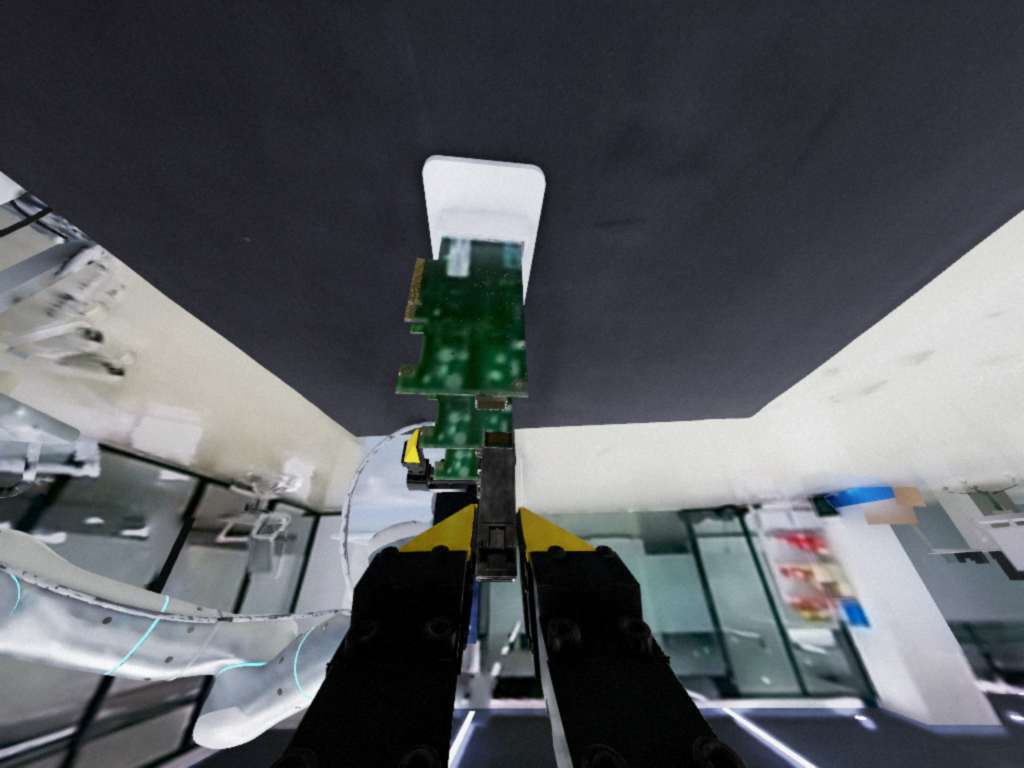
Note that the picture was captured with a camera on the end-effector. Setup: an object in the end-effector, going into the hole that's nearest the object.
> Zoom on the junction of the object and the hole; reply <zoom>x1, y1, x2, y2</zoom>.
<zoom>420, 340, 630, 550</zoom>
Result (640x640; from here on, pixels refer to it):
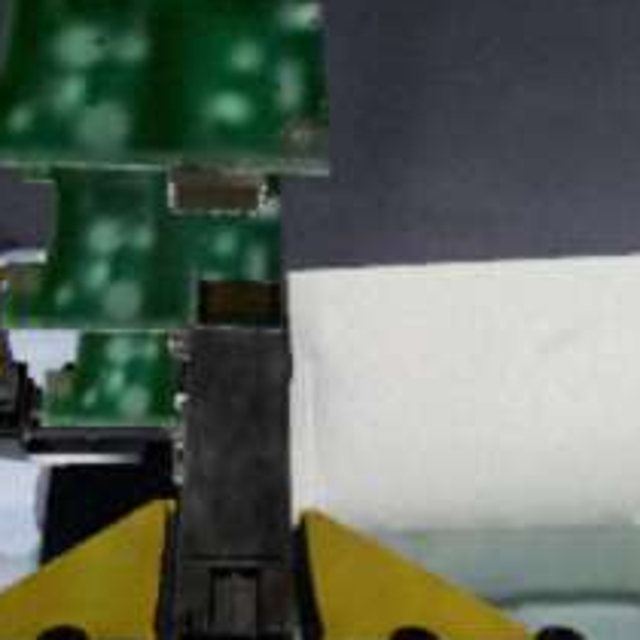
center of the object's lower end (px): (239, 275)
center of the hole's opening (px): (217, 197)
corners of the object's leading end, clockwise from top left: (192, 258), (289, 262), (283, 290), (191, 287)
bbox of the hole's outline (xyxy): [173, 182, 262, 212]
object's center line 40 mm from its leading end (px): (234, 569)
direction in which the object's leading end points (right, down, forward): [-0.01, -0.80, 0.60]
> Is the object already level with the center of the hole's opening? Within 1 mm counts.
no
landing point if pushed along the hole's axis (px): (239, 168)
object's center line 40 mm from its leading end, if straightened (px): (237, 575)
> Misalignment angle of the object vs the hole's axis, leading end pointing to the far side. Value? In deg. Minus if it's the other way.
6
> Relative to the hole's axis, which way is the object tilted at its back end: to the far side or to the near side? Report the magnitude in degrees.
near side, 6°
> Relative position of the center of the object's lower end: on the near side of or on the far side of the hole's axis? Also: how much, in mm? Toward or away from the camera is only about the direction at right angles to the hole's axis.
near side, 9.9 mm
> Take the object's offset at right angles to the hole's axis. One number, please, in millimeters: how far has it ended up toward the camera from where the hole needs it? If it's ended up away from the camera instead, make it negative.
+9.9 mm
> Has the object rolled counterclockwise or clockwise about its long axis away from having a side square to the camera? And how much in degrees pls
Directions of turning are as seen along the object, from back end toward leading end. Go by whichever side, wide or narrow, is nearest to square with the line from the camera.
clockwise, 3°
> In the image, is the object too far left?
No
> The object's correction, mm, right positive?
-3.6 mm
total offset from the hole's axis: 10.6 mm
